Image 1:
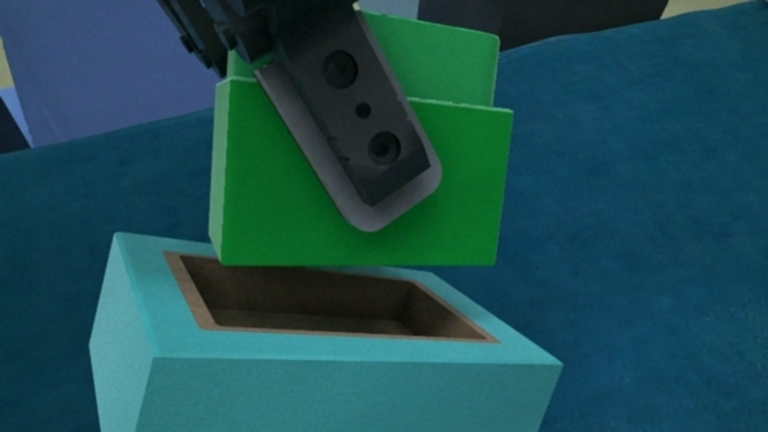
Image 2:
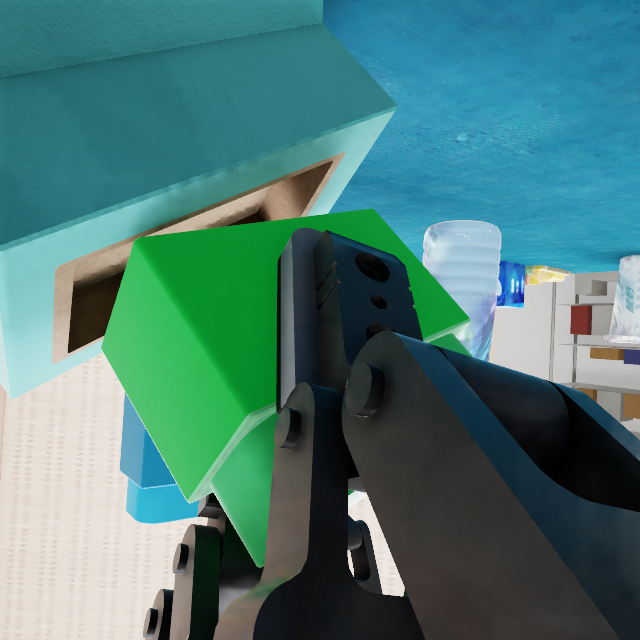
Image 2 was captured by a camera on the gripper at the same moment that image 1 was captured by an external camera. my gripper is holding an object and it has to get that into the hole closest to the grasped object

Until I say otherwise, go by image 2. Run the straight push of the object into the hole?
No. Tilt the object's tail end 3° to the right and 12° further from the camera, pivoting on its leading end. Twist it 10° anticlockwise, as seen from its tail end. Shift the object 4.5 mm to the left and 2.9 mm further from the camera. Then push it straight in.
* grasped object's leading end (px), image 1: (349, 249)
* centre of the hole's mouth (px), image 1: (337, 298)
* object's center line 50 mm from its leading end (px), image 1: (368, 31)
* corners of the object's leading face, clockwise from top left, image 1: (208, 234), (436, 238), (496, 266), (220, 266)
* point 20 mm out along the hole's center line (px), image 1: (362, 216)
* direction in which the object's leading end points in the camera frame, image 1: [-0.09, 0.99, 0.14]
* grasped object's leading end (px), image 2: (249, 271)
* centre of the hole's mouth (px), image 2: (207, 252)
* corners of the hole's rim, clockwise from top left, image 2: (74, 265), (334, 159), (283, 244), (67, 354)
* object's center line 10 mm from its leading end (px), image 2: (274, 305)
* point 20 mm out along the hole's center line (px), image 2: (262, 320)
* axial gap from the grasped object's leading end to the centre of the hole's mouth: 10.4 mm
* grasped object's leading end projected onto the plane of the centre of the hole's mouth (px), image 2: (220, 235)
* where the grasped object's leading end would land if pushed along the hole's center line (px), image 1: (337, 290)

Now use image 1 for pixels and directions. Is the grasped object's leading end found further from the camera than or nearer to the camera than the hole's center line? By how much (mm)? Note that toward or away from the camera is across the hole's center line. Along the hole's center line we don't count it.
further, 5.3 mm

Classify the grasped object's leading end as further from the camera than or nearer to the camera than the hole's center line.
further
